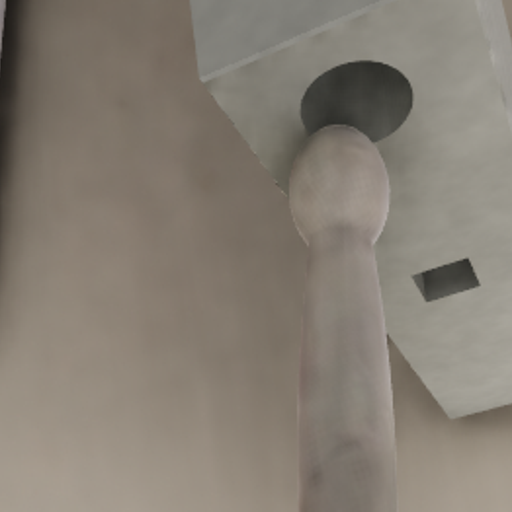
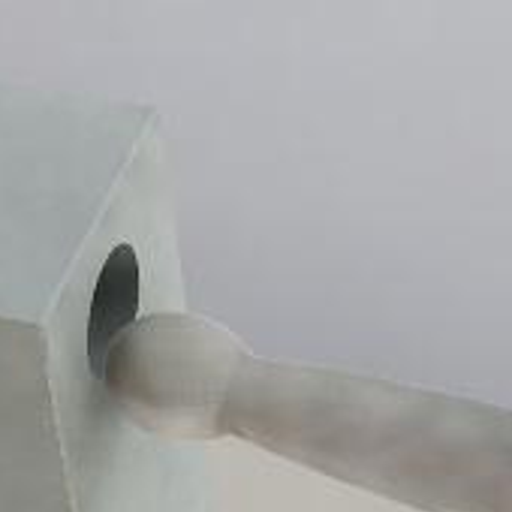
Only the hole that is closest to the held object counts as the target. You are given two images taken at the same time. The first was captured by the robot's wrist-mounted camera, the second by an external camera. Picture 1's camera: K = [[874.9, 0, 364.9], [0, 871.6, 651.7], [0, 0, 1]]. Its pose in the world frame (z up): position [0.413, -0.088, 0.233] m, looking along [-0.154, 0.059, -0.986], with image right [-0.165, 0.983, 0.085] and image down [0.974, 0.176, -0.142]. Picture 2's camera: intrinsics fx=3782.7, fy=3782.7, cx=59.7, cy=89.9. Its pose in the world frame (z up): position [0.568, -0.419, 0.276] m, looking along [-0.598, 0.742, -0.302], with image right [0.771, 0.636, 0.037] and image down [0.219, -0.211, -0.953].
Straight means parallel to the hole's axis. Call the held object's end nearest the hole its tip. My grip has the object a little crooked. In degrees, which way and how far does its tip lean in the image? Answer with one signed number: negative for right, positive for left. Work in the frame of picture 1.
-6°

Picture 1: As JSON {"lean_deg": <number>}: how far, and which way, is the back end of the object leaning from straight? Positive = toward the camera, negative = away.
{"lean_deg": -2}

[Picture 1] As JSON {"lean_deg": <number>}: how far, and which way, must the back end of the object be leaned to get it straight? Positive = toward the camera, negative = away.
{"lean_deg": 2}

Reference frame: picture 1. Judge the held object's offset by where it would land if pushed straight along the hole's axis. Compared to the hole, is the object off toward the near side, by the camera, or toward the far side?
Toward the far side, 3.9 mm.

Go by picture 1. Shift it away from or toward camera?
Toward
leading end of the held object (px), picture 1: [337, 133]
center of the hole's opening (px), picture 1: [356, 106]
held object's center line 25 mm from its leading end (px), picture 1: [342, 295]
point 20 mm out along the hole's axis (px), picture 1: [375, 234]
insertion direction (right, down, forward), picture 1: [-0.13, -0.98, 0.13]
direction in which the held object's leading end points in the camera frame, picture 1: [-0.03, -1.00, 0.08]
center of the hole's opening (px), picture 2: [113, 312]
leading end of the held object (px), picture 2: [108, 355]
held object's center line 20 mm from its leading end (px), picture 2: [264, 401]
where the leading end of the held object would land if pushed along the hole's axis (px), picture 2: [103, 355]
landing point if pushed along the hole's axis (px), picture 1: [337, 130]
